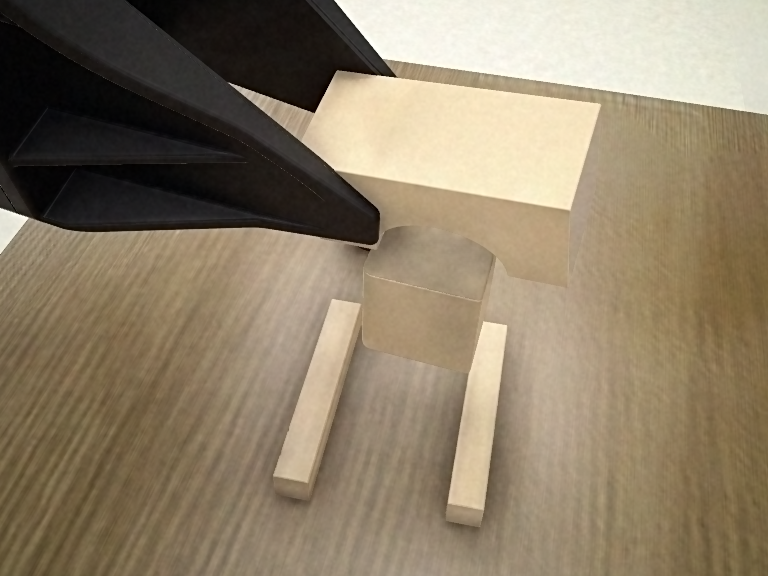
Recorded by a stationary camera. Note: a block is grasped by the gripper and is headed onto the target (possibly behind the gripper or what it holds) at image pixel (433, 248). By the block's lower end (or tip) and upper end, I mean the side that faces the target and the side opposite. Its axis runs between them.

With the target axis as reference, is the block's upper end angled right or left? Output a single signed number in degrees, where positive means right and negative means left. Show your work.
Lower end at [455, 214]
20 mm back along its center line: [447, 160]
If it were straight, that would be at [463, 148]
The difference has a component of 15.0 px left
At about 4.45 px/mm, that's 15.0 / 4.45 = 3.4 mm
Its upper end leans asin(3.4 / 20) = 10° that way, so its lower end points right
Answer: -10
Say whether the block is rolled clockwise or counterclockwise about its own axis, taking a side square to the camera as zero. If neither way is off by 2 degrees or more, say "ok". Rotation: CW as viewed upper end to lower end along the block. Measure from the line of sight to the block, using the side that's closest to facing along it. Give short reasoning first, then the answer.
Across its lower end, its midline runs from [340, 194] to [582, 237]
Square to the camera, that would run from [332, 235] to [582, 193]
So it's rolled about 24° clockwise
Answer: clockwise
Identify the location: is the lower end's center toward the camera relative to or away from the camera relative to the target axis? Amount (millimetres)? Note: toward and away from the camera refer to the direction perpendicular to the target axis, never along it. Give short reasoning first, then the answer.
Lower end at [455, 214], target at [433, 248]
Gap along the axis ≈ 10.6 mm
Pushed straight on, it lands at [452, 245]
Its miss has a component of 4.0 px away from the camera
Scale that way ≈ 2.75 px/mm
Offset = 4.0 / 2.75 = 1.5 mm
Answer: away, 1.5 mm
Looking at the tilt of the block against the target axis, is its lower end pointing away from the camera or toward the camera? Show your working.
If it were straight, the block would be seen about 48° from end-on
It's seen about 37° from end-on
Its upper end leans 48 - 37 = 11° toward the camera, so its lower end points away from the camera
Answer: away
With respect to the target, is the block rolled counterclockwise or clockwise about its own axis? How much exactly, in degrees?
clockwise, 4 degrees
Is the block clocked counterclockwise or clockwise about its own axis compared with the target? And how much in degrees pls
clockwise, 4 degrees
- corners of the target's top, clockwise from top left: [391, 200], [504, 224], [481, 301], [358, 272]
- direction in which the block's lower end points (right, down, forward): [0.17, 0.53, 0.83]
